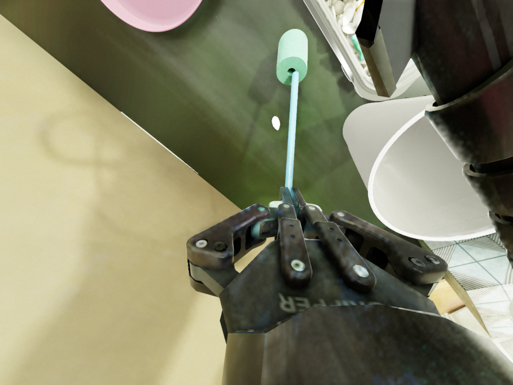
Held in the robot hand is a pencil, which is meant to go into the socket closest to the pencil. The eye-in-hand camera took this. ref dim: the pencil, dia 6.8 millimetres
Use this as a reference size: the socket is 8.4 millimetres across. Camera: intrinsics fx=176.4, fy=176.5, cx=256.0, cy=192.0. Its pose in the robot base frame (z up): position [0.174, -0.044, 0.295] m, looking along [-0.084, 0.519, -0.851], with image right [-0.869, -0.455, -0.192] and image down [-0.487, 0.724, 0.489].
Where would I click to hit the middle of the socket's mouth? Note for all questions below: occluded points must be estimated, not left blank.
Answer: [291, 72]
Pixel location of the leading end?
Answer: [295, 73]
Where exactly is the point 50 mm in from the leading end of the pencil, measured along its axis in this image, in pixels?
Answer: [292, 120]
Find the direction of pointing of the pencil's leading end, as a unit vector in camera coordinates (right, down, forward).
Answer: [0.08, -0.99, 0.10]
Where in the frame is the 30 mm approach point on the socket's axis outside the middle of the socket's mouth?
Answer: [290, 94]
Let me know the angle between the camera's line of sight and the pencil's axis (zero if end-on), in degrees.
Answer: 50°
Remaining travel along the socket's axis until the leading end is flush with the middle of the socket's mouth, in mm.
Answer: 2 mm
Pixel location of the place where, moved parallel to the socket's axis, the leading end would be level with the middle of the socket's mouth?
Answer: [295, 71]
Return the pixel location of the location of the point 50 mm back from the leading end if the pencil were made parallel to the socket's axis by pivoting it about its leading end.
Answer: [293, 113]
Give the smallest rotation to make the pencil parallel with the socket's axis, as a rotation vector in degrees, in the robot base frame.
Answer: [11, 6, 1]
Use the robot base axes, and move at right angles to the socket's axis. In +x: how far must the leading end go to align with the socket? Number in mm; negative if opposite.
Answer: 4
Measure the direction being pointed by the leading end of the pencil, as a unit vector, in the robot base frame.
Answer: [0.41, -0.70, -0.58]
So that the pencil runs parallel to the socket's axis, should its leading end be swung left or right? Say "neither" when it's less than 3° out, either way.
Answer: neither
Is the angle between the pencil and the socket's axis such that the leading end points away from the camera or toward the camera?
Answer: Toward
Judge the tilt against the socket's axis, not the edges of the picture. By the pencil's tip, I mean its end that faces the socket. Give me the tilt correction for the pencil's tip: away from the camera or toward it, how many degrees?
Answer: Away from the camera, 12°
